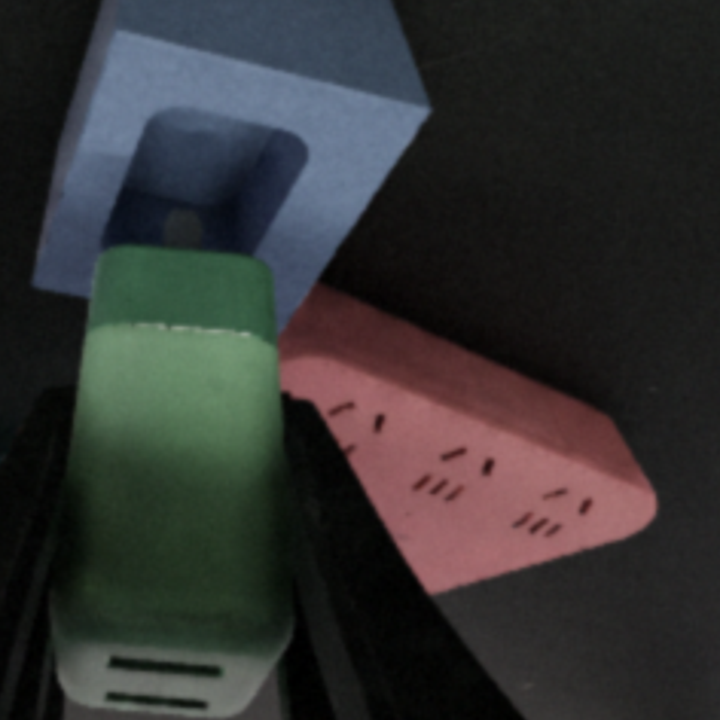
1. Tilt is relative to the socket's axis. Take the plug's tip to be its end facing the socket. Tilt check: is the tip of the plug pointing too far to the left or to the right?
right
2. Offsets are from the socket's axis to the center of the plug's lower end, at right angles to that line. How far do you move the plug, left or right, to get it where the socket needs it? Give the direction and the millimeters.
3 mm right
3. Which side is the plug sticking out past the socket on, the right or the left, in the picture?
left
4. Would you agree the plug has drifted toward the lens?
Yes
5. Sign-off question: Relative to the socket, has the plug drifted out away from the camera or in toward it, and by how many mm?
In toward the camera, 5 mm
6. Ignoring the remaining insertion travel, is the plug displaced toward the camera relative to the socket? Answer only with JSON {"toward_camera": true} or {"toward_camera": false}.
{"toward_camera": true}
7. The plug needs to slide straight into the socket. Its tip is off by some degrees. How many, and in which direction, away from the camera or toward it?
4 degrees, toward the camera.
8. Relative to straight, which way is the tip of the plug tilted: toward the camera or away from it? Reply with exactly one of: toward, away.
toward
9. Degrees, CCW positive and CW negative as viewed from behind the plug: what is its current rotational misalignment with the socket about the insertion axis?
13°
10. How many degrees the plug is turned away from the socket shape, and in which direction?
13° counterclockwise
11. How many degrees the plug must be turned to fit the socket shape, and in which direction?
13° clockwise
